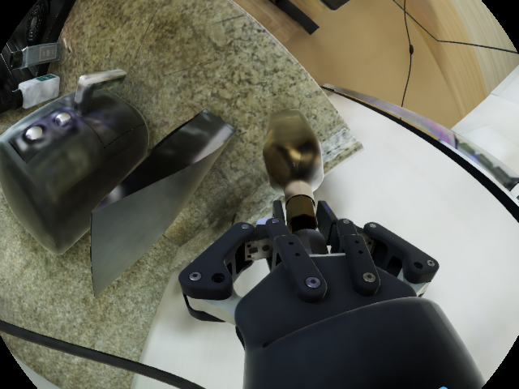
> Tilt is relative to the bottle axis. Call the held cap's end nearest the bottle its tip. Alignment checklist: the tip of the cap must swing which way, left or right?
right

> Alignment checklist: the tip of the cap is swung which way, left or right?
left

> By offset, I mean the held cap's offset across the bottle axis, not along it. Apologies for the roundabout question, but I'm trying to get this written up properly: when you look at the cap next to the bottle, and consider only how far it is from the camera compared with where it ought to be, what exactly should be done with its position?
Move it closer to the camera

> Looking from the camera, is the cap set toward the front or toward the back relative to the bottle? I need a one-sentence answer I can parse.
It is set toward the back.

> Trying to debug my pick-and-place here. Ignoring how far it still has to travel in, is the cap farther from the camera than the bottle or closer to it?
Farther
